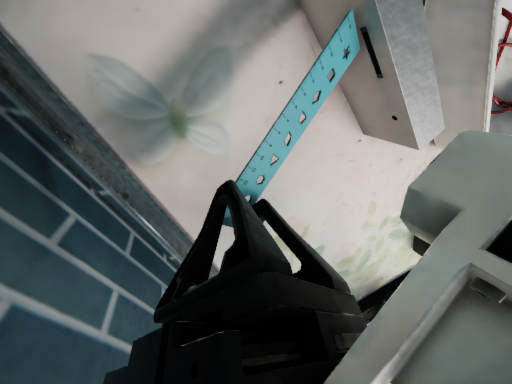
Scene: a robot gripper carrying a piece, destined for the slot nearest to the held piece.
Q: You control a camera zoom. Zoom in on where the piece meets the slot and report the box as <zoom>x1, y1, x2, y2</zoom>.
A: <zoom>220, 0, 430, 210</zoom>
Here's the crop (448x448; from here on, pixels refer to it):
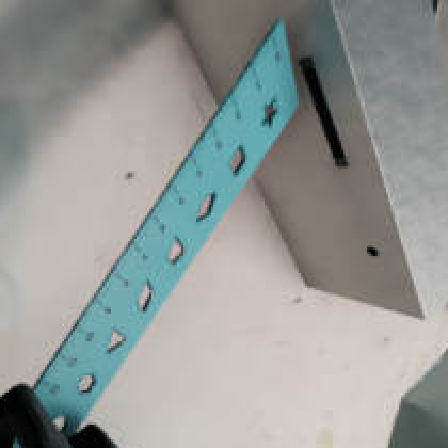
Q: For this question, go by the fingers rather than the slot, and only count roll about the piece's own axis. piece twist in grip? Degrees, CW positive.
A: +14°
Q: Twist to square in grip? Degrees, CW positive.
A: -14°
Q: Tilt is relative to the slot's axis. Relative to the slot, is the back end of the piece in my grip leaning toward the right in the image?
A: Yes
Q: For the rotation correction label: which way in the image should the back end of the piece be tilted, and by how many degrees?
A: Left, 11°
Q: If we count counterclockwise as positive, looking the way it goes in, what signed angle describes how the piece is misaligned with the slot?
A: -19°
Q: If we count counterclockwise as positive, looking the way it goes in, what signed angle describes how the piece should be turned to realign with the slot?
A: 19°
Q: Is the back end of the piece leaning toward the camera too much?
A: Yes
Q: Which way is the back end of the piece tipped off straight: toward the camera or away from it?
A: The back end is tipped toward the camera.
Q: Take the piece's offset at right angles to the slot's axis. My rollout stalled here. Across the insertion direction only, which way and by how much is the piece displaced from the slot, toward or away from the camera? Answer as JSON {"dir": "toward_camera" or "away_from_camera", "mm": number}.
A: {"dir": "toward_camera", "mm": 6.9}
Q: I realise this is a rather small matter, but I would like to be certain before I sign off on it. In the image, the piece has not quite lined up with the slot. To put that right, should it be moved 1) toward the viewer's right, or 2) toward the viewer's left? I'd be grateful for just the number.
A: 1
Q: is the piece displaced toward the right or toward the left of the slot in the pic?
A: toward the left
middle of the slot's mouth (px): [324, 116]
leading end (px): [289, 64]
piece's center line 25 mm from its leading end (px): [242, 134]
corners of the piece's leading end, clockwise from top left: [277, 17], [283, 16], [299, 104], [295, 104]
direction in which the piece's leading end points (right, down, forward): [0.56, -0.83, -0.08]
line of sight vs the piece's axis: 51°
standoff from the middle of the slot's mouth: 3.4 mm
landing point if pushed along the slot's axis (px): [298, 55]
